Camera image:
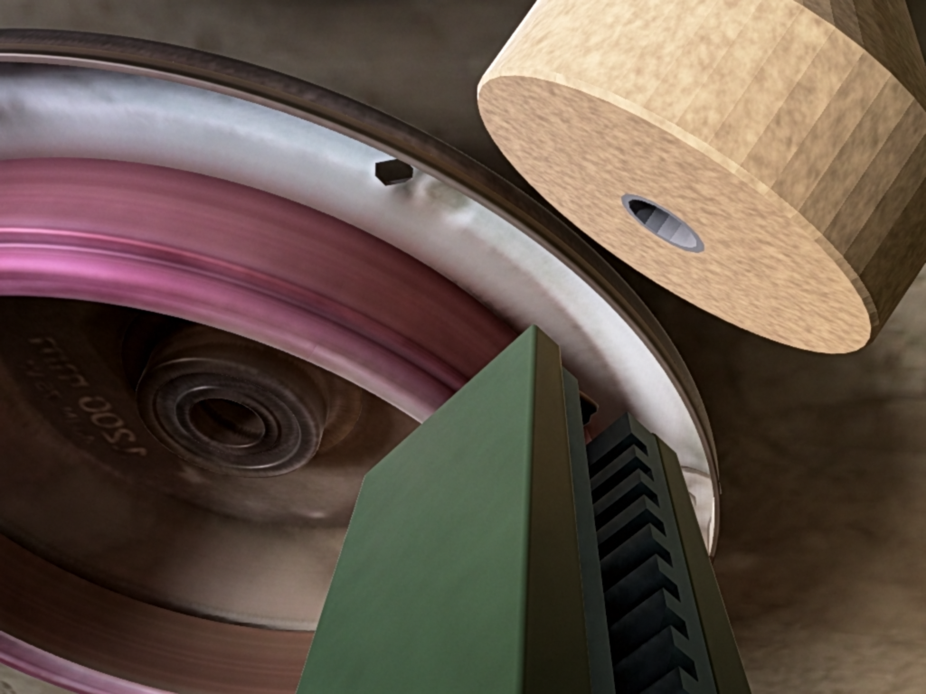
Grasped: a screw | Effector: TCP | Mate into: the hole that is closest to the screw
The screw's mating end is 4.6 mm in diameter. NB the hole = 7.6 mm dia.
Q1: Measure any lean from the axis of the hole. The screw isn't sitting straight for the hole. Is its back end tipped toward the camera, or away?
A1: Away

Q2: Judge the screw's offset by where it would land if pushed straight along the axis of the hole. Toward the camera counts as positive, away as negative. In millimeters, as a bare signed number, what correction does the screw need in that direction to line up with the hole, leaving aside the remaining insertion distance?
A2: 2.5

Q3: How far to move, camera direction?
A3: 2.5 mm toward the camera.

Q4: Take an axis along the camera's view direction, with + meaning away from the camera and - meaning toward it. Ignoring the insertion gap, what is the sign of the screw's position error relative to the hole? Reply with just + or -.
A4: +

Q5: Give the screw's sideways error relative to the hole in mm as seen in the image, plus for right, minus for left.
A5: +2.8 mm
